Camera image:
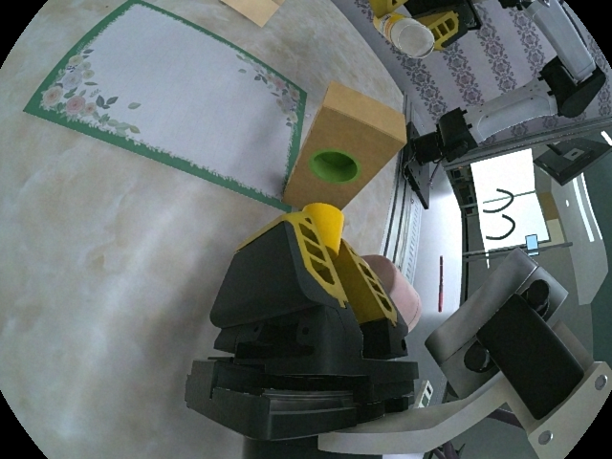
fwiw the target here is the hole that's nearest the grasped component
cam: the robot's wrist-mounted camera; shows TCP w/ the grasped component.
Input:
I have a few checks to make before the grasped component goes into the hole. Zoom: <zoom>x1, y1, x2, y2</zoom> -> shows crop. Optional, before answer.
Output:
<zoom>280, 140, 410, 270</zoom>
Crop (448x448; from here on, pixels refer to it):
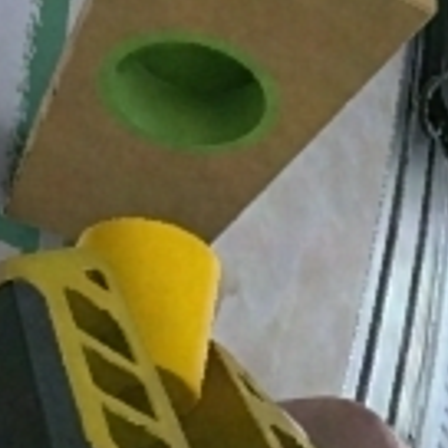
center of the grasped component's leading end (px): [148, 261]
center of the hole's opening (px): [187, 96]
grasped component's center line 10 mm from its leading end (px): [137, 310]
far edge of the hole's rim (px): [177, 142]
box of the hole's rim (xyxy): [110, 41, 265, 145]
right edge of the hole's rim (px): [264, 114]
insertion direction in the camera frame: [0.22, -0.89, 0.41]
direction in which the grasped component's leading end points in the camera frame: [0.21, -0.86, 0.47]
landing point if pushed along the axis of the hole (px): [182, 104]
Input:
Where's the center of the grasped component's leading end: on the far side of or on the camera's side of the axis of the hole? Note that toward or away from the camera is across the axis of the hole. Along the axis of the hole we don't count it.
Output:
far side
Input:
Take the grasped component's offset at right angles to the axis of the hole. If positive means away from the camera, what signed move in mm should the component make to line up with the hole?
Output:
-3 mm
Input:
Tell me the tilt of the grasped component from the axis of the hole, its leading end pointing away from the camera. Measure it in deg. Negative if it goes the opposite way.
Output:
4
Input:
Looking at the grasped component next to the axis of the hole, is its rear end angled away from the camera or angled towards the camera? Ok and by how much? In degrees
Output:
towards, 4°
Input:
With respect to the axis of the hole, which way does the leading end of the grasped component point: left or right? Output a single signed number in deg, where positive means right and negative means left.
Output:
-1
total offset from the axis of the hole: 3 mm
